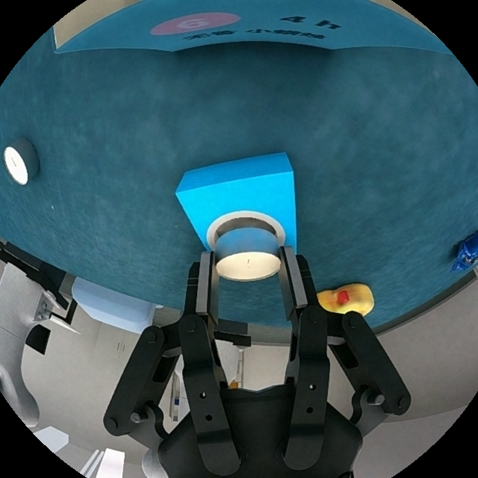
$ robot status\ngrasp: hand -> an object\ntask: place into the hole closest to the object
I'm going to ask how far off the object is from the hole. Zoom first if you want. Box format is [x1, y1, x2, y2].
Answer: [190, 190, 310, 310]
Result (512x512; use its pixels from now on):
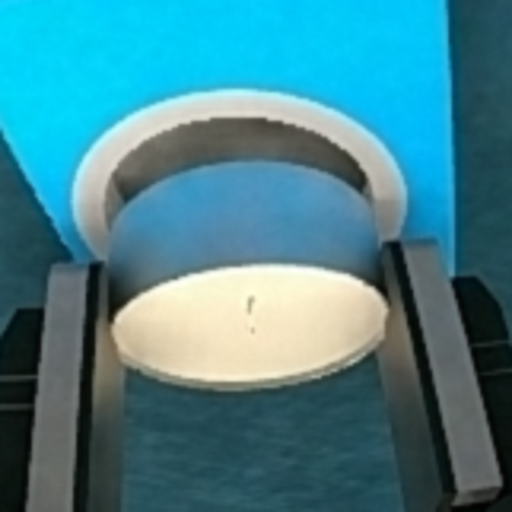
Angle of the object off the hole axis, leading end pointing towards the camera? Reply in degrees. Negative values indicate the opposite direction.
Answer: 7
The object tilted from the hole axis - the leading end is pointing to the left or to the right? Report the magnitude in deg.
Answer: 4° left
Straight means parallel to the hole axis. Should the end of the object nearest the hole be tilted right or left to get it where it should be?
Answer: right
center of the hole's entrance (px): [239, 217]
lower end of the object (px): [242, 241]
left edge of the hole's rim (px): [103, 215]
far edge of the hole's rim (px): [238, 295]
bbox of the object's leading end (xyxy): [109, 159, 374, 303]
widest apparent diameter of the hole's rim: 272 px
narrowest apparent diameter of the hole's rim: 178 px
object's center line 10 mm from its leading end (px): [247, 303]
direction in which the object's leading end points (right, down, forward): [-0.04, -0.82, 0.56]
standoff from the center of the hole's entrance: 4.2 mm
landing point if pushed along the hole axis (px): [243, 218]
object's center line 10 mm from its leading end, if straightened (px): [242, 298]
